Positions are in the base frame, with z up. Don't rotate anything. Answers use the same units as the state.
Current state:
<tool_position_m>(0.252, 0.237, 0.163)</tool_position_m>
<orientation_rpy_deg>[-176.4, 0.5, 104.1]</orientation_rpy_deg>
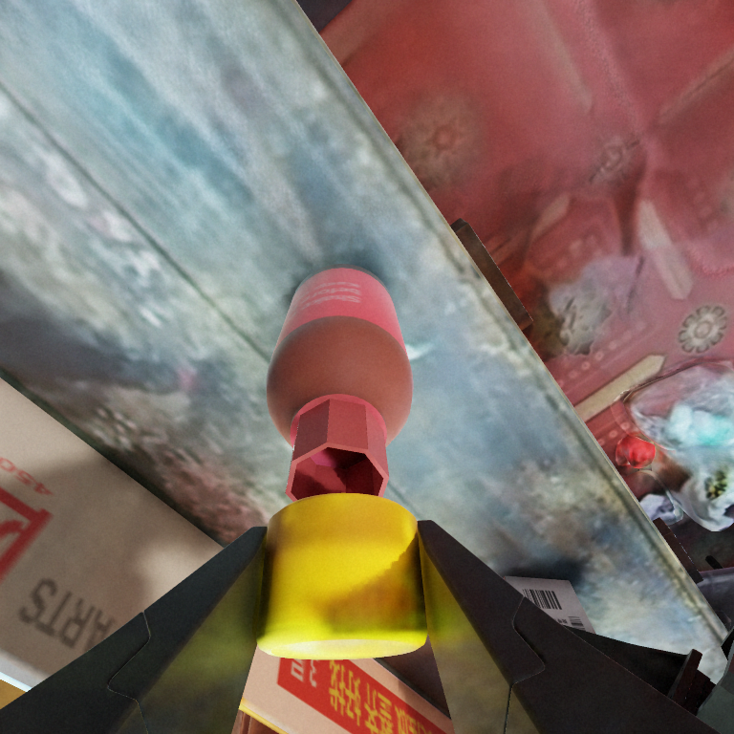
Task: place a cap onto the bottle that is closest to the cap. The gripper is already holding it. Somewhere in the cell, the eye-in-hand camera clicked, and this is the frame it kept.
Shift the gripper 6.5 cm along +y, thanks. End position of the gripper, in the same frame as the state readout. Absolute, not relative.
(0.252, 0.302, 0.163)
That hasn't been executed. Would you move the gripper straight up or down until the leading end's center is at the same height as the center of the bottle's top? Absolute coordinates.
(0.252, 0.237, 0.145)
